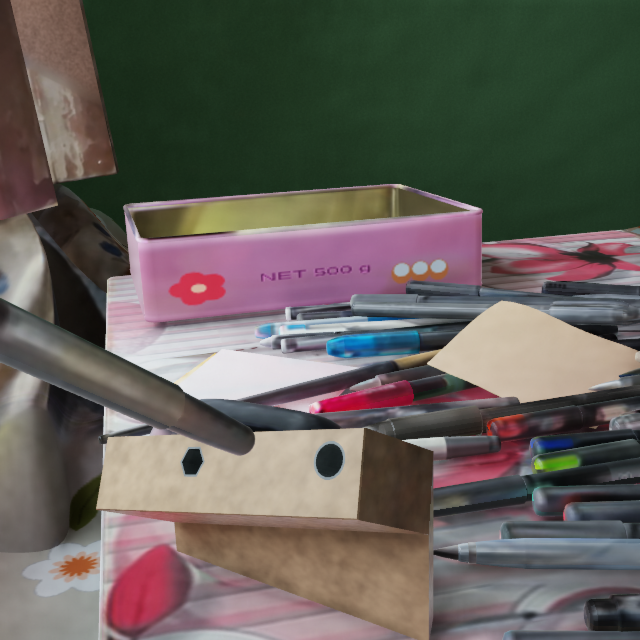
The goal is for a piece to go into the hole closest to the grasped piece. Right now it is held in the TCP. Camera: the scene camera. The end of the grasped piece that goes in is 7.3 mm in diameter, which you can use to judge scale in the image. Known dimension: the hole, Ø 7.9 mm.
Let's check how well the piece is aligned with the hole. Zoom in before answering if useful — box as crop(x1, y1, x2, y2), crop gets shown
crop(120, 310, 420, 610)
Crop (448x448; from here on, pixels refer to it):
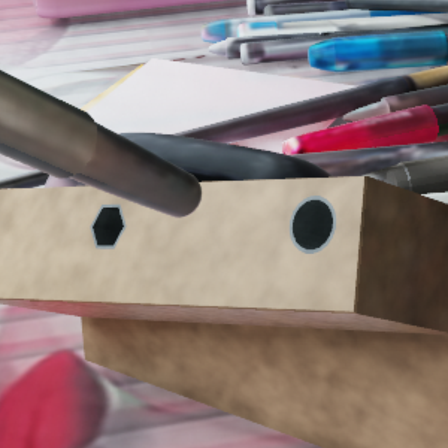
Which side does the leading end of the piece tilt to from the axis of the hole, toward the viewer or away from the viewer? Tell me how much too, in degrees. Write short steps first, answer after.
If it were straight, the piece would be seen about 43° from end-on
It's seen about 41° from end-on
Its back end leans 43 - 41 = 2° toward the viewer, so its leading end points away from the viewer
=> away, 2 degrees
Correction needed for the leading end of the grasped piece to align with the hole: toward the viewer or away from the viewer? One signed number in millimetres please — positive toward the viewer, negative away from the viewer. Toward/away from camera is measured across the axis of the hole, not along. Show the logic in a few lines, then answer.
Leading end at [187, 198], hole at [312, 224]
Gap along the axis ≈ 26.1 mm
Pushed straight in, it lands at [296, 227]
Its miss has a component of 15.0 px away from the viewer
Scale that way ≈ 4.97 px/mm
Offset = 15.0 / 4.97 = 3.0 mm
=> 3.0
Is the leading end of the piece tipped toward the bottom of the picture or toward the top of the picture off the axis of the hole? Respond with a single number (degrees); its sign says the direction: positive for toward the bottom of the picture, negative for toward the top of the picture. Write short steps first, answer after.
Leading end at [187, 198]
30 mm back along its center line: [48, 134]
If it were straight, that would be at [32, 155]
The difference has a component of 24.4 px toward the top of the picture
At about 7.93 px/mm, that's 24.4 / 7.93 = 3.1 mm
Its back end leans asin(3.1 / 30) = 6° that way, so its leading end points toward the bottom of the picture
=> 6
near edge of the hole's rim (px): [332, 229]
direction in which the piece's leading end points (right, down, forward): [0.53, 0.38, 0.76]
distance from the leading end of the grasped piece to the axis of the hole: 3.3 mm
